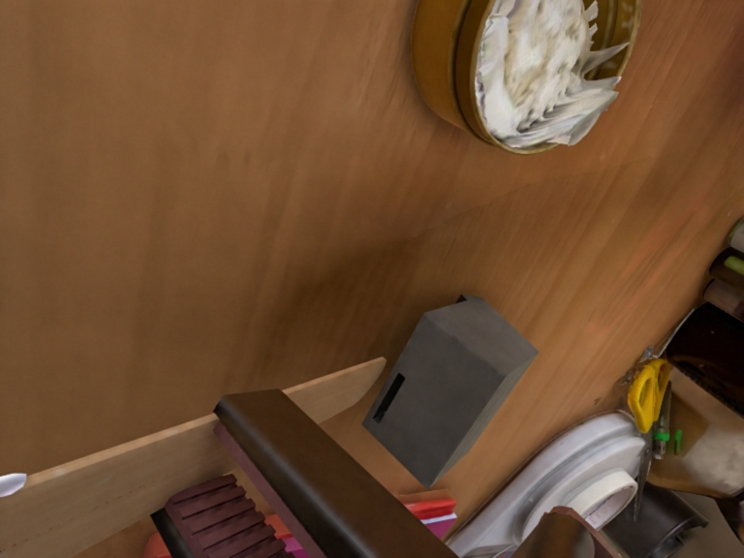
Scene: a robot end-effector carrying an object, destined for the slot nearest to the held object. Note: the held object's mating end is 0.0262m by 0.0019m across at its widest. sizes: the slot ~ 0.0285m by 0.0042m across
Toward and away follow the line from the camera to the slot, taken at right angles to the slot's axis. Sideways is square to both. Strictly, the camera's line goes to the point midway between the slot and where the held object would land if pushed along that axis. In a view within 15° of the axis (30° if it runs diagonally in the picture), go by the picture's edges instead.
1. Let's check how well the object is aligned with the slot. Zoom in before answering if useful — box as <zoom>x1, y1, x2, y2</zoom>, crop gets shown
<zoom>240, 250, 490, 500</zoom>
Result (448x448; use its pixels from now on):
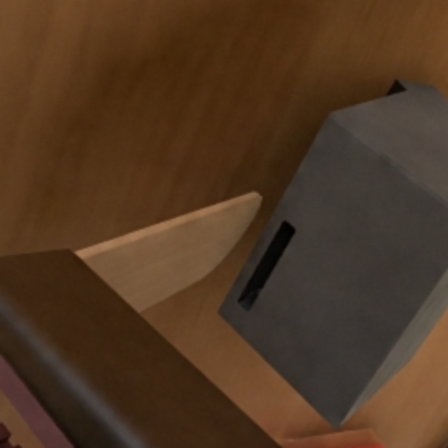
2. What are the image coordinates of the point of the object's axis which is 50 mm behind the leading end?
[157, 266]
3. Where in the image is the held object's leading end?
[242, 229]
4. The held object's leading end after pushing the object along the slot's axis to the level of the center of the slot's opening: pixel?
[247, 227]
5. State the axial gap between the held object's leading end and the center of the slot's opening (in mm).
2 mm
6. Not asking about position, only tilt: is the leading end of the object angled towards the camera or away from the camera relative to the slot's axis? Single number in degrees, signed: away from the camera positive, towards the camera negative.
17
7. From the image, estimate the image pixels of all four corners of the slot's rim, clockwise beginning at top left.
[284, 218], [296, 229], [248, 313], [236, 301]
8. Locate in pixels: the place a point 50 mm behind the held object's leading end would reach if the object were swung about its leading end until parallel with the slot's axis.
[103, 290]
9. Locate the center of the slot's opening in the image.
[265, 266]
